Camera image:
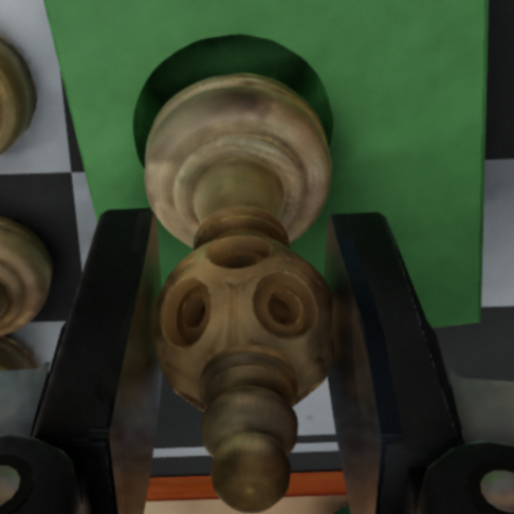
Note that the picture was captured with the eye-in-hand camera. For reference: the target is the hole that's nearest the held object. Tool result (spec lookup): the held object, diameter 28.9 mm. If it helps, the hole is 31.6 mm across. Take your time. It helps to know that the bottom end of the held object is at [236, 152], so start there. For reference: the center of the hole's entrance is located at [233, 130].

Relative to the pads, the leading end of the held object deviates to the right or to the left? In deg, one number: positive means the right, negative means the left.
-1
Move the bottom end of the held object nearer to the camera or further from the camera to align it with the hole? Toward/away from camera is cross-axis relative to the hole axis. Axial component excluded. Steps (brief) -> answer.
Leading end at [236, 152], hole at [233, 130]
Gap along the axis ≈ 0.3 mm
Pushed straight in, it lands at [236, 151]
Its miss has a component of 21.7 px further from the camera
Scale that way ≈ 5.6 px/mm
Offset = 21.7 / 5.6 = 3.9 mm
Answer: nearer
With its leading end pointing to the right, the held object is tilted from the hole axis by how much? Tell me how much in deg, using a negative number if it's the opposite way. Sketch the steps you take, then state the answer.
Leading end at [236, 152]
50 mm back along its center line: [251, 366]
If it were straight, that would be at [261, 365]
The difference has a component of 9.9 px to the left
At about 9.31 px/mm, that's 9.9 / 9.31 = 1.1 mm
Its rear end leans asin(1.1 / 50) = 1° that way, so its leading end points to the right
Answer: 1
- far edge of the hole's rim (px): [242, 215]
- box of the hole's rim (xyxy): [133, 34, 332, 215]
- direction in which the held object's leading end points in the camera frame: [-0.01, -0.48, 0.88]
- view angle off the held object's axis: 27°
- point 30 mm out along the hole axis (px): [244, 233]
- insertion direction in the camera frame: [-0.03, -0.48, 0.88]
